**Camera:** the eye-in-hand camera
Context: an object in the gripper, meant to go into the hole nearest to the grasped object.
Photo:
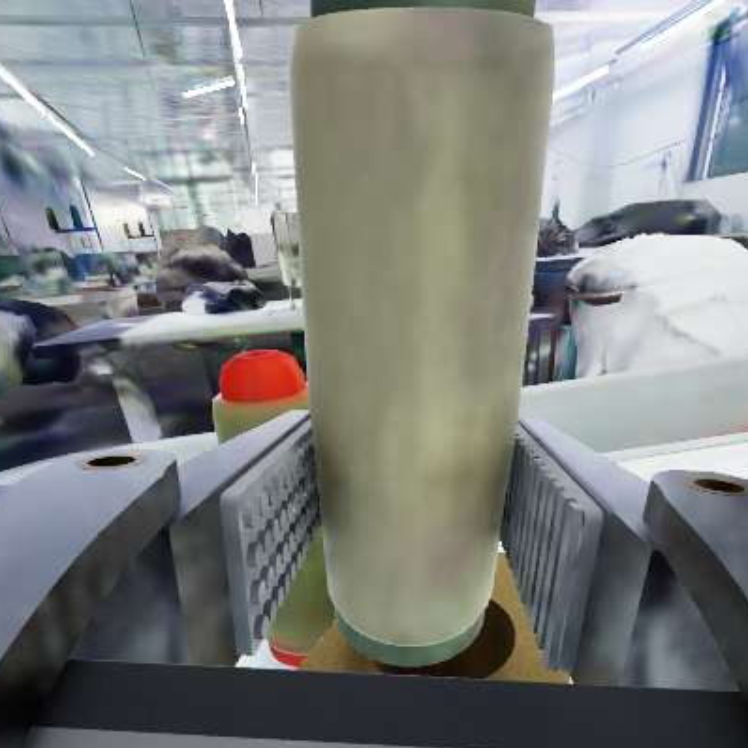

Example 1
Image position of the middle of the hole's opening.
(437, 630)

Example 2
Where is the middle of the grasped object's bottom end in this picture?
(409, 604)

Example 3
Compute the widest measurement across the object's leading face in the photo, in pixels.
150 px

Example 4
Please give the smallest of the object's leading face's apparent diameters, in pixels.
111 px

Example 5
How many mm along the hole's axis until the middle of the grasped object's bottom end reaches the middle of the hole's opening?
11.4 mm

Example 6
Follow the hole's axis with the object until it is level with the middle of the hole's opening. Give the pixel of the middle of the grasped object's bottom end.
(411, 639)

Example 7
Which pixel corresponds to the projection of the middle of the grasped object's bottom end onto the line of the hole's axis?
(436, 596)

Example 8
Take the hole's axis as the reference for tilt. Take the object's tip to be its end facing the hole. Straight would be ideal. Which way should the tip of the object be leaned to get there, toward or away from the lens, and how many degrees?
Toward the lens, 10°

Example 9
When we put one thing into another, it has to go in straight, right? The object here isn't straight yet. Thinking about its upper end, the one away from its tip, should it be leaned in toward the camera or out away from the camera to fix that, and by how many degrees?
Out away from the camera, 10 degrees.

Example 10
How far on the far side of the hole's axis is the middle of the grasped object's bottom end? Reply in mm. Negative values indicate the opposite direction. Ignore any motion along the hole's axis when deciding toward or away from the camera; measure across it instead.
-2.9

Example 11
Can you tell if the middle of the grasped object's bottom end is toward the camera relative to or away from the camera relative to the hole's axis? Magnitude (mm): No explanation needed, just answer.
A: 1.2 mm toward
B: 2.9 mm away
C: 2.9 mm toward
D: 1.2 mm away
C

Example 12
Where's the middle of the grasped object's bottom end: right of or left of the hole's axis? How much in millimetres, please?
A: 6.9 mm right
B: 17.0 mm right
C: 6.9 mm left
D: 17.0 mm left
C

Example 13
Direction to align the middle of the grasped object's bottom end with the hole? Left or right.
right

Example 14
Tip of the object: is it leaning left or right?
Left.
